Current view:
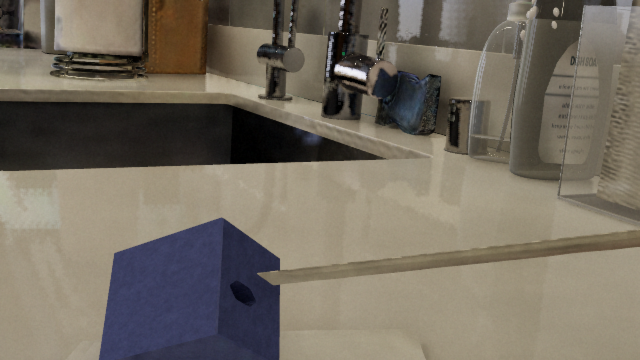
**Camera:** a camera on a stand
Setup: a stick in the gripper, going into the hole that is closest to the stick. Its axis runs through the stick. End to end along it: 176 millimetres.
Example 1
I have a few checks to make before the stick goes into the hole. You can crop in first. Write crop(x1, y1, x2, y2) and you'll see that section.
crop(160, 170, 350, 360)
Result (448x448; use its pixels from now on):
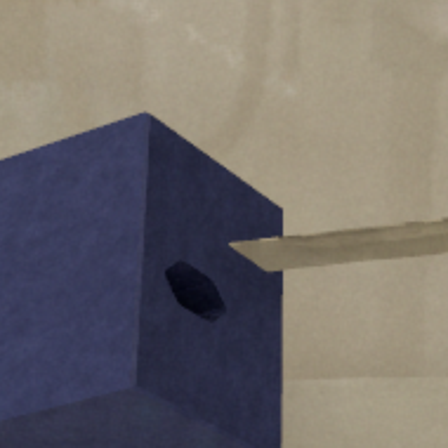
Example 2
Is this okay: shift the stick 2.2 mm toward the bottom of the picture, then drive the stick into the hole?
Not yet. Tilt the stick's rear end 8° toward the top of the picture and 2° away from the viewer, pivoting on its leading end. Then make that move, and guide it straight in.
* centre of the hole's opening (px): (196, 291)
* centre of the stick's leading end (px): (248, 257)
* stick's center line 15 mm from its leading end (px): (360, 245)
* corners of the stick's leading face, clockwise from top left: (229, 242), (267, 269), (266, 272), (228, 245)
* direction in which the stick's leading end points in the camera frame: [-0.88, 0.15, 0.45]
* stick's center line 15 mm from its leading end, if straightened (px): (359, 226)
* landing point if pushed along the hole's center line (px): (188, 274)
